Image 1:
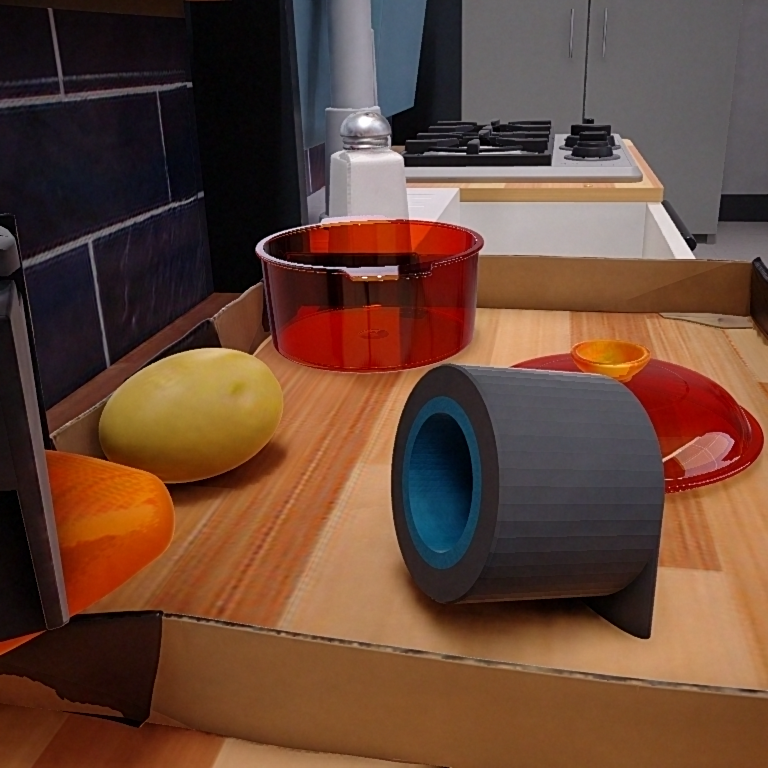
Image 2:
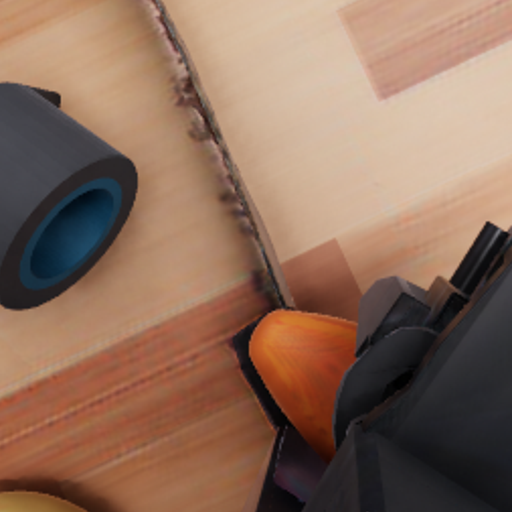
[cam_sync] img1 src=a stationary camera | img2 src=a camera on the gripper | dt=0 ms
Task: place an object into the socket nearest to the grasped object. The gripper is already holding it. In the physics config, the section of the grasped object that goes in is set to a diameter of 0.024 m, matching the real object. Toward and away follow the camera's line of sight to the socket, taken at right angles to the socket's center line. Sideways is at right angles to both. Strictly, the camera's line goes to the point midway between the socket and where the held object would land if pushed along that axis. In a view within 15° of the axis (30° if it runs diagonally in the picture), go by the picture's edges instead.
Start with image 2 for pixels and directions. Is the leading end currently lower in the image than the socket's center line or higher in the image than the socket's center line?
higher
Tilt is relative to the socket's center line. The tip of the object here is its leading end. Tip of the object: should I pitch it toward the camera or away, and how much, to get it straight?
Away, 12.5°
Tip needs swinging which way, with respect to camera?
Away from the camera.
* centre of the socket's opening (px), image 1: [438, 481]
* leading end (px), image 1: [174, 509]
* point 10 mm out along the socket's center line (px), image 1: [389, 481]
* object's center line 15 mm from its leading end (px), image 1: [73, 529]
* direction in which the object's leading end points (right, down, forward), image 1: [0.94, -0.15, 0.32]
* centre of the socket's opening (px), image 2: [73, 233]
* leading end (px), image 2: [256, 327]
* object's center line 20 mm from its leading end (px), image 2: [329, 376]
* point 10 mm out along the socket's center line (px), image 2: [104, 257]
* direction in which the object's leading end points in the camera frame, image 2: [-0.83, -0.55, 0.02]
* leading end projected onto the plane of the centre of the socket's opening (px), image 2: [94, 206]
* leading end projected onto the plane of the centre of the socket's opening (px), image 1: [454, 508]
